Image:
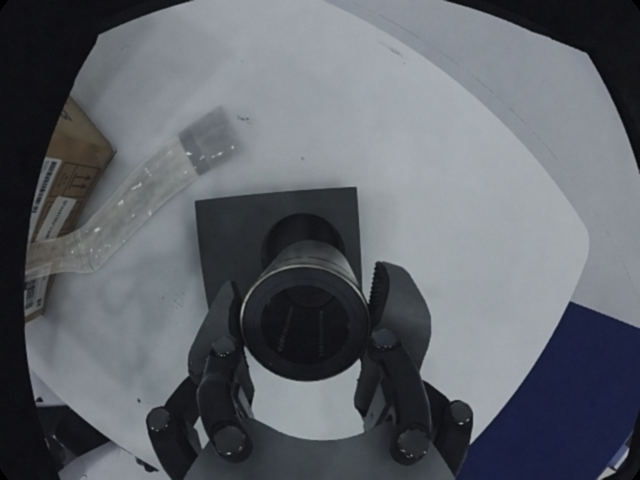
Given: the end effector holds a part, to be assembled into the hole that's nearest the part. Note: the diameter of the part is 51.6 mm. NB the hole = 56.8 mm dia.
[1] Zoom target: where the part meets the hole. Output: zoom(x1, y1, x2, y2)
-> zoom(240, 190, 430, 380)
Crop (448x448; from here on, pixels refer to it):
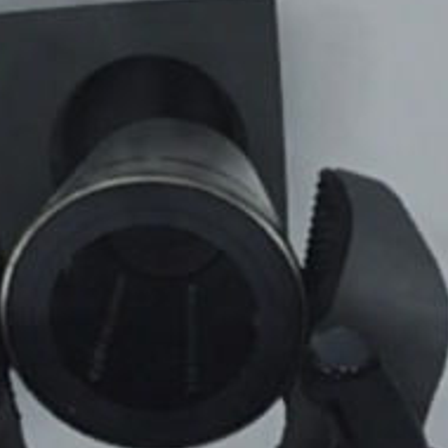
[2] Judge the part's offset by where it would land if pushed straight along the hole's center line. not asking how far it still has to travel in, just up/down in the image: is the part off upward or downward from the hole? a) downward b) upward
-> a
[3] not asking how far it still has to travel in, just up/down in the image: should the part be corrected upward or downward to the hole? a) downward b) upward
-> b
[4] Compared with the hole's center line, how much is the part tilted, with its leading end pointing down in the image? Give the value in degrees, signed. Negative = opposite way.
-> -1
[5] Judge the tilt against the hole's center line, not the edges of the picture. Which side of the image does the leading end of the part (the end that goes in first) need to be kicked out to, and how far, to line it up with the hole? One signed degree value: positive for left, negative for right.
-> 4°
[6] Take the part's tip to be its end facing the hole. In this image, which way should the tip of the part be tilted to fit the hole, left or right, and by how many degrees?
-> Left, 4 degrees
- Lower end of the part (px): (167, 214)
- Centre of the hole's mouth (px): (148, 155)
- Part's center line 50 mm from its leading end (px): (158, 283)
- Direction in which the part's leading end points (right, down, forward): [0.00, -0.12, 0.99]
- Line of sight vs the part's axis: 16 degrees
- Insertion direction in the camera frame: [-0.07, -0.10, 0.99]
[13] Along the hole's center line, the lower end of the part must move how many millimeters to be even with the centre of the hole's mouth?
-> Unclear from nearly end-on: about 0 to 16 mm. A look from the side would help.
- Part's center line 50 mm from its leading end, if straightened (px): (177, 279)
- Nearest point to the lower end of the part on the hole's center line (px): (149, 163)
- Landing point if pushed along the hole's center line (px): (165, 202)
